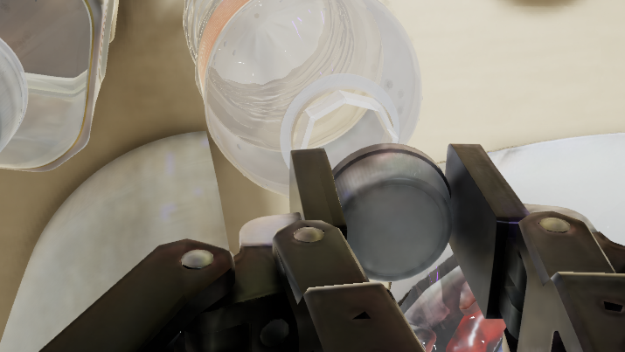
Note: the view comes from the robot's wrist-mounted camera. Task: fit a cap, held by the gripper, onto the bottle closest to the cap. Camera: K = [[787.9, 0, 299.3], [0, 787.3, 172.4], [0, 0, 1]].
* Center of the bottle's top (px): [349, 146]
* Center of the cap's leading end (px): [384, 205]
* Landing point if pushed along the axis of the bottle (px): [361, 173]
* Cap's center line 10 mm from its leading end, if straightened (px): [397, 224]

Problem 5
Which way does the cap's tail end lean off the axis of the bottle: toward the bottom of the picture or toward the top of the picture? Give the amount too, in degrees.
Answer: 4.2° down

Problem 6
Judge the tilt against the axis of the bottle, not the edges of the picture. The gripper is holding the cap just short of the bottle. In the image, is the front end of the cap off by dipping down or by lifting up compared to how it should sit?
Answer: up

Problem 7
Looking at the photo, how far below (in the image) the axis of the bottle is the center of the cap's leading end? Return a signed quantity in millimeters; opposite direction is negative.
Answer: 7.1

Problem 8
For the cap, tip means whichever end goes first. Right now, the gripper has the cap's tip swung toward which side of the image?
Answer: Right

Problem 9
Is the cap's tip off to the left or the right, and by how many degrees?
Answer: The right, 5.2°
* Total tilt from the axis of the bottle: 6.7°
